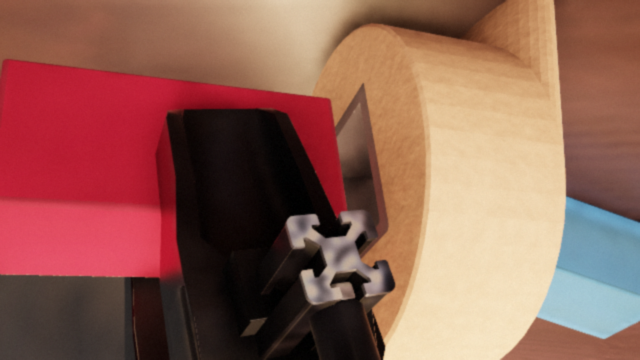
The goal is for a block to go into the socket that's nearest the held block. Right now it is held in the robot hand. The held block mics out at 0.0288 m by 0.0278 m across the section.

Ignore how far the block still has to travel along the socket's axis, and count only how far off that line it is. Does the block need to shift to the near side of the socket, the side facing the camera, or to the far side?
far

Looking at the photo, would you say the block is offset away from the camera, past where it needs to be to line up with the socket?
No

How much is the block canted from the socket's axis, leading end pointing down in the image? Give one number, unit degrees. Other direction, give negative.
-1

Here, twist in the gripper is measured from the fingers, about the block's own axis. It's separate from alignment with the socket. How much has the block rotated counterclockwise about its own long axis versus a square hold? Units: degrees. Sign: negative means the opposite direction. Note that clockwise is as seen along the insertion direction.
-1
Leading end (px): [316, 192]
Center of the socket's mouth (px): [342, 195]
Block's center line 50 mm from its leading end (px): [58, 174]
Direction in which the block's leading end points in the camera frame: [0.93, 0.07, 0.36]
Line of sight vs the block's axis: 69 degrees
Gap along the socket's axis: 8.8 mm
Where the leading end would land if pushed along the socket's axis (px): [355, 196]
